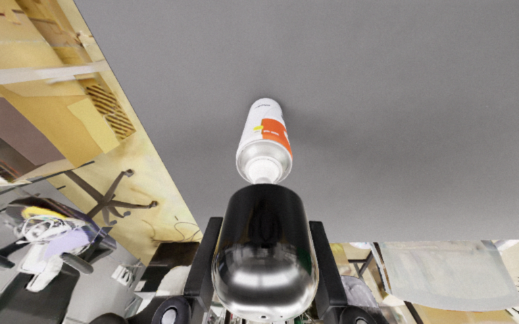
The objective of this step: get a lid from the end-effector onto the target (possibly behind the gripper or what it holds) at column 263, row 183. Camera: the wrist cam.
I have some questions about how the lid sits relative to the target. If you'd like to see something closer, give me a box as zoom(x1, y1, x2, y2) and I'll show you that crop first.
zoom(200, 144, 380, 324)
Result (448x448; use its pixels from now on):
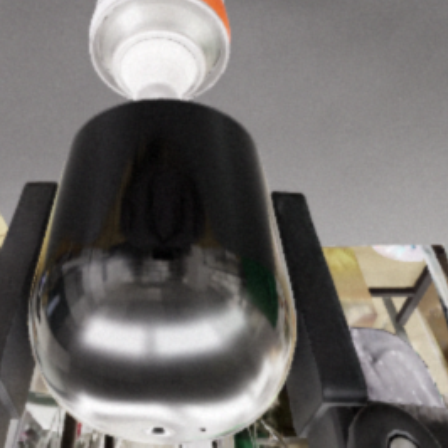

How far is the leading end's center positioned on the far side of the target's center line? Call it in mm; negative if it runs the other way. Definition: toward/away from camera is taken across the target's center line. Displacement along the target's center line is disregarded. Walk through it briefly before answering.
Leading end at (163, 168), target at (157, 99)
Gap along the axis ≈ 20.9 mm
Pushed straight on, it lands at (164, 114)
Its miss has a component of 14.6 px further from the camera
Scale that way ≈ 2.33 px/mm
Offset = 14.6 / 2.33 = 6.3 mm
Answer: 6.3

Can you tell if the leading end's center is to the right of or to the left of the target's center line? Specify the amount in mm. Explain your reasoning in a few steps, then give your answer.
Leading end at (163, 168), target at (157, 99)
Gap along the axis ≈ 20.9 mm
Pushed straight on, it lands at (164, 114)
Its miss has a component of 6.9 px to the right
Scale that way ≈ 3.19 px/mm
Offset = 6.9 / 3.19 = 2.2 mm
Answer: Right, 2.2 mm

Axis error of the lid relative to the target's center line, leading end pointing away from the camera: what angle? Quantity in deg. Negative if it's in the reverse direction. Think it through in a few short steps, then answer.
If it were straight, the lid would be seen about 52° from end-on
It's seen about 52° from end-on
Its tail end leans 52 - 52 = 0°
Answer: 0
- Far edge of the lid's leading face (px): (161, 222)
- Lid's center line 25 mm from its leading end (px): (161, 261)
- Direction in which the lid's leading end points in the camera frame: [0.05, -0.57, 0.82]
